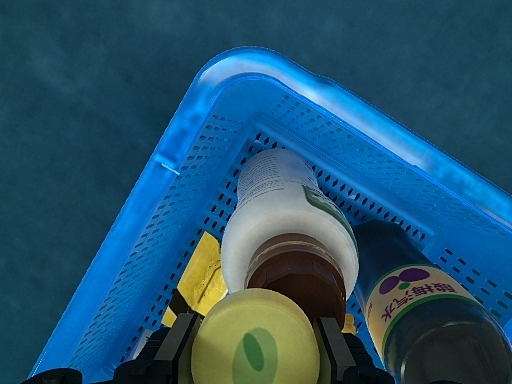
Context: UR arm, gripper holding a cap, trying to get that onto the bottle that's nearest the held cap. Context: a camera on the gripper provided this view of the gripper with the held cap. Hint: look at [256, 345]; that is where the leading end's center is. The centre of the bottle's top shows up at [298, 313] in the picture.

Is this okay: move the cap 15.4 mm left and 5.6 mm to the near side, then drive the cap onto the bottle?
No. That move goes the wrong way. Tilt the cap's rear end 11 degrees to the far side, pivoting on its leading end. Shift the cap 15.4 mm right and 5.6 mm to the near side. Then guide it straight on.
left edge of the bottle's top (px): [250, 316]
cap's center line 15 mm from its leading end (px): [254, 364]
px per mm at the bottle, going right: 2.8
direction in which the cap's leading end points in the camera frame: [0.03, -0.03, 1.00]
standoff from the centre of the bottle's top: 9.4 mm
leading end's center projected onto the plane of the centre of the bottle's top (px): [256, 330]
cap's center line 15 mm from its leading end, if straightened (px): [255, 372]
